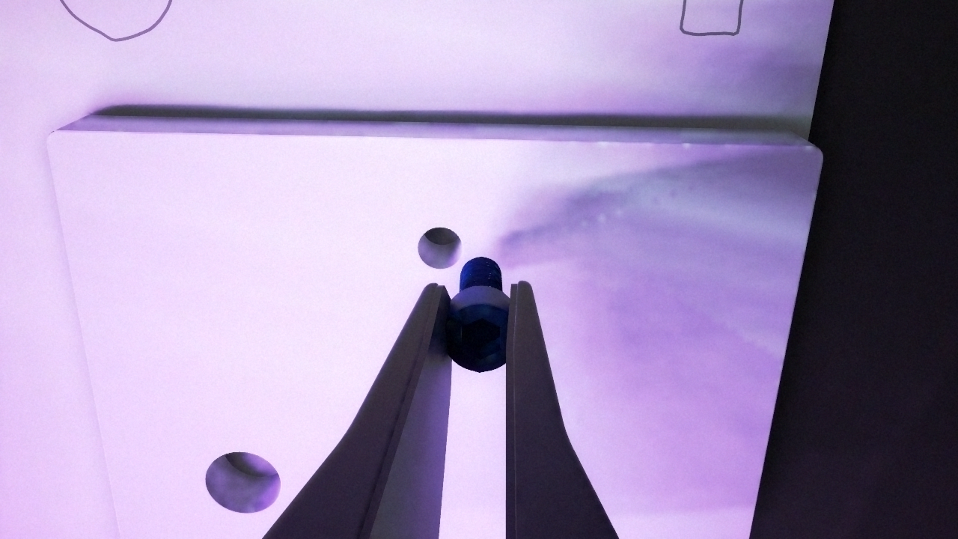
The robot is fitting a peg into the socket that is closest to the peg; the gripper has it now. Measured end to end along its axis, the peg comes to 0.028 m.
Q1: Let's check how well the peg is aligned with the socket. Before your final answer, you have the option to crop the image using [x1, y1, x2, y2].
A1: [400, 170, 610, 380]
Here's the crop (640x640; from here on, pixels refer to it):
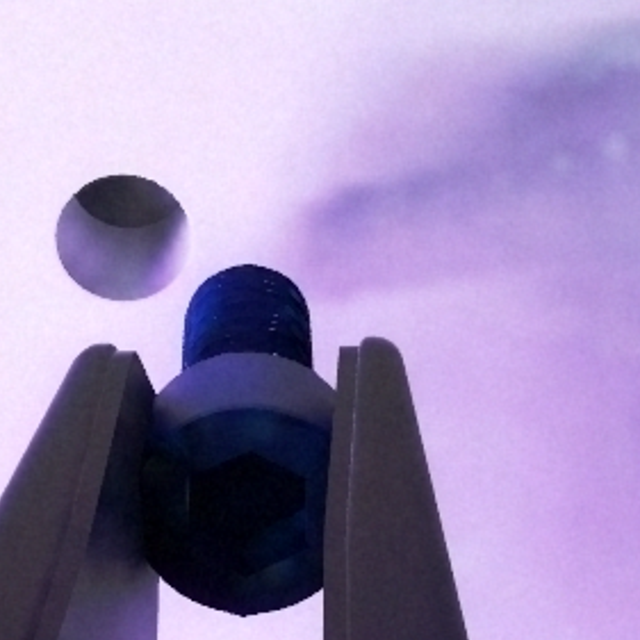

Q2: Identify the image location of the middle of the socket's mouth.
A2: (123, 238)

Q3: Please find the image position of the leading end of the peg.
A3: (247, 319)

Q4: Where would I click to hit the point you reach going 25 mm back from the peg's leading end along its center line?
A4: (247, 490)

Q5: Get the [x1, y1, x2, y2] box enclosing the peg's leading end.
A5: [184, 260, 310, 377]

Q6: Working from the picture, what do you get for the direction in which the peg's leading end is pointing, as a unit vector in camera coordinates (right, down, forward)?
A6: [0.00, -0.36, 0.93]

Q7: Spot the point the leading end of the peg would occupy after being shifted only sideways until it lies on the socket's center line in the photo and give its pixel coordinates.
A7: (119, 291)

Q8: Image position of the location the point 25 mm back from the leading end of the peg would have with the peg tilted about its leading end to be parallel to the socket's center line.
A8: (255, 500)

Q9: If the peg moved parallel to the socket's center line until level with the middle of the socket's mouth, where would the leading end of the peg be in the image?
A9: (244, 265)

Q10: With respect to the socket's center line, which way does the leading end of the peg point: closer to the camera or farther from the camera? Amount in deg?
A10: farther, 1°

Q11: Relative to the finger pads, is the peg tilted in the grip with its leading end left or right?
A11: left

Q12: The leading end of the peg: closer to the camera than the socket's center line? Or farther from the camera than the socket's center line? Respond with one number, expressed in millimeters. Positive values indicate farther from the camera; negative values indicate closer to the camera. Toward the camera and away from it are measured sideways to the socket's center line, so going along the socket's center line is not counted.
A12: 2

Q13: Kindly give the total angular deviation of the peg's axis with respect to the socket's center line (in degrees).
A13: 2°
